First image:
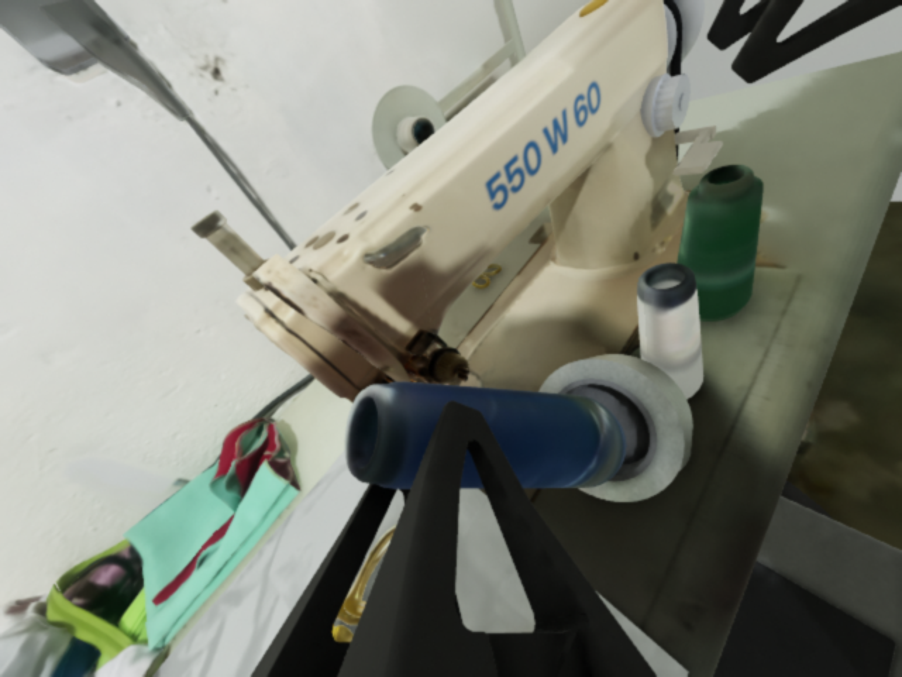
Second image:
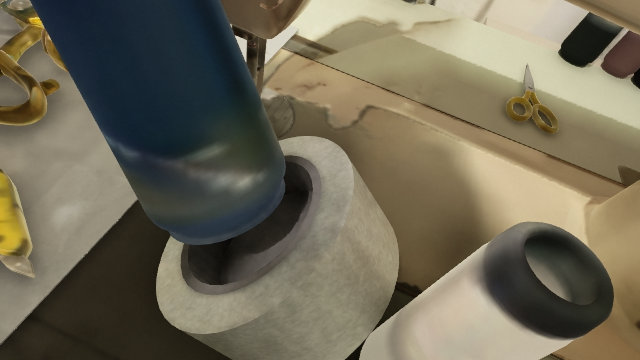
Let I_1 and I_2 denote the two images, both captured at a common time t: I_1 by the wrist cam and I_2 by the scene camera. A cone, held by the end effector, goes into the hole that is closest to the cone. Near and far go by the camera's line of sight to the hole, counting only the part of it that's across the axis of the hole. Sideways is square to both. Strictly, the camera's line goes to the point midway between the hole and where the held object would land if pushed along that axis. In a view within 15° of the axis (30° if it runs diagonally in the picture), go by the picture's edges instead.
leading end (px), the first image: (587, 439)
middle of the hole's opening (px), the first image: (597, 429)
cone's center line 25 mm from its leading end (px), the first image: (564, 438)
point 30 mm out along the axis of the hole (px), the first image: (579, 442)
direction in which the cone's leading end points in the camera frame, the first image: [0.77, 0.21, 0.60]
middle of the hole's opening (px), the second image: (247, 216)
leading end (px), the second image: (227, 201)
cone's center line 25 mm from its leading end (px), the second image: (200, 144)
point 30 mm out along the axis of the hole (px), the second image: (193, 162)
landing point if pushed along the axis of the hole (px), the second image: (238, 212)
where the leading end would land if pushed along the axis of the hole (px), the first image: (591, 436)

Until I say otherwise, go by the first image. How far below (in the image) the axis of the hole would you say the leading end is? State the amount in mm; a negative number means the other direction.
5.7

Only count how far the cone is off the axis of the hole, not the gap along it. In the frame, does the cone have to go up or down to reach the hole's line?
It has to go up in the frame.

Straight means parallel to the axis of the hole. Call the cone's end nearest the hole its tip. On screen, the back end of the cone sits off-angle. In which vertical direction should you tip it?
Down
